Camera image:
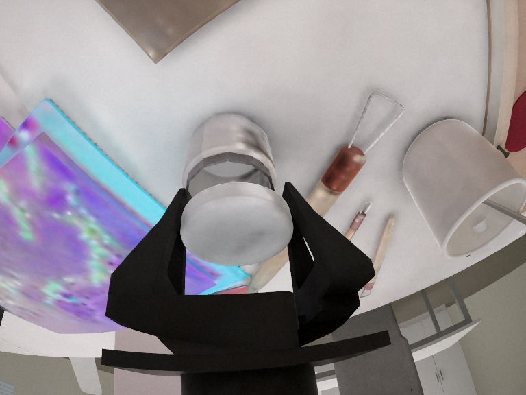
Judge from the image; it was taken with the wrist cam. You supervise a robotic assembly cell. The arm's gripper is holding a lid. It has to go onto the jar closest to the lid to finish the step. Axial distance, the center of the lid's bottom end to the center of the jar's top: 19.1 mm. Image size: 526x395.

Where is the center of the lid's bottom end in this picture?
[236, 222]
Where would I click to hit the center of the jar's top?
[229, 196]
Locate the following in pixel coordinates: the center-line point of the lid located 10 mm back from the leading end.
[237, 237]
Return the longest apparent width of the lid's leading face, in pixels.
109 px
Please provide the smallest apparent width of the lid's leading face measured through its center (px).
70 px
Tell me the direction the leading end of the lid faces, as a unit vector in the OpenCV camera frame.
[-0.11, -0.71, 0.69]
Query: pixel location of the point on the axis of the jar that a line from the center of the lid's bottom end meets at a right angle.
[230, 220]
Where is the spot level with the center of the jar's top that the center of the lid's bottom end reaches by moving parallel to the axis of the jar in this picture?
[235, 198]
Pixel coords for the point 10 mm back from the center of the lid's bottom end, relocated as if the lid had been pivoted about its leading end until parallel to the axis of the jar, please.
[237, 237]
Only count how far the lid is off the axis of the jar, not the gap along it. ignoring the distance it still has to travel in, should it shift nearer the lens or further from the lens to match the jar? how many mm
nearer the lens, 2.3 mm
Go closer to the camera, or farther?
Closer.
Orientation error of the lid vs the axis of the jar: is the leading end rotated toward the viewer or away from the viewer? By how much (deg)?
Toward, 1 degree
